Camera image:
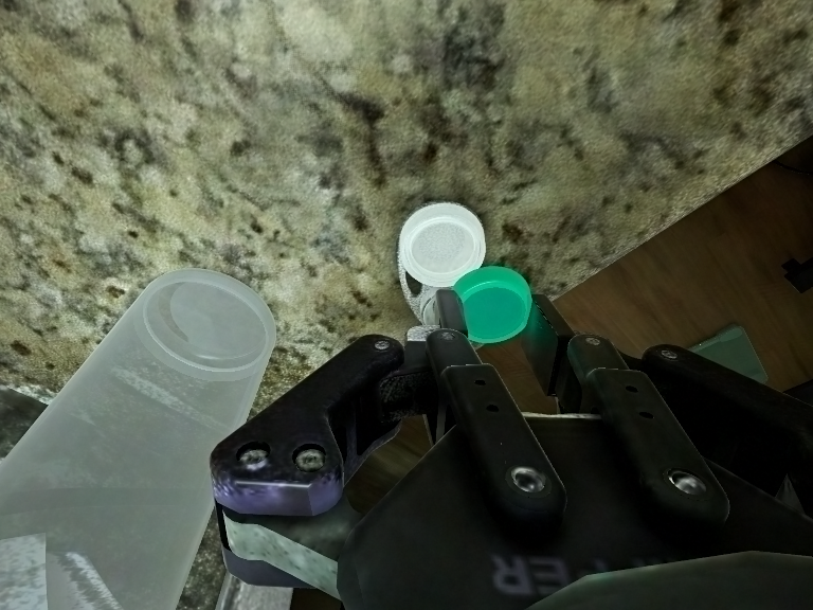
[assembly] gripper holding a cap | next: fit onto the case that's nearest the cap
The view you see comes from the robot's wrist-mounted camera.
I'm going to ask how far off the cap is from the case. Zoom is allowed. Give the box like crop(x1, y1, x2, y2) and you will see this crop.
crop(380, 180, 640, 440)
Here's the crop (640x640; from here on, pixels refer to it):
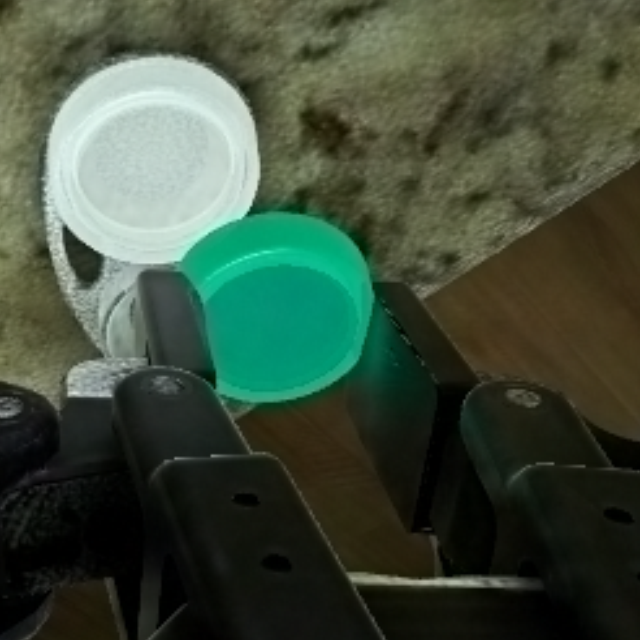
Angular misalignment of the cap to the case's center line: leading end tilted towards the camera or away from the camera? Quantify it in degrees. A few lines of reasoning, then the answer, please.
Leading end at [267, 295]
10 mm back along its center line: [276, 337]
If it were straight, that would be at [276, 337]
The difference has a component of 0.2 px towards the camera
At about 5.13 px/mm, that's 0.2 / 5.13 = 0.0 mm
Its tail end leans asin(0.0 / 10) = 0° that way
Answer: 0 deg
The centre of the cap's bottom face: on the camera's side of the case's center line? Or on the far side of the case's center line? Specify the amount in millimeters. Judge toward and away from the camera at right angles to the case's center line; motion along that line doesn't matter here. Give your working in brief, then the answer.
Leading end at [267, 295], case at [183, 334]
Gap along the axis ≈ 4.6 mm
Pushed straight on, it lands at [263, 278]
Its miss has a component of 42.6 px towards the camera
Scale that way ≈ 4.82 px/mm
Offset = 42.6 / 4.82 = 8.8 mm
Answer: Camera's side, 8.8 mm
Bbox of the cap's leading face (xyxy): [166, 211, 368, 371]
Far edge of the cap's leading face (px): [277, 369]
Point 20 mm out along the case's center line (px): [193, 420]
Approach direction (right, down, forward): [0.01, -0.62, 0.78]
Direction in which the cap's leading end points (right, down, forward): [0.00, -0.62, 0.79]
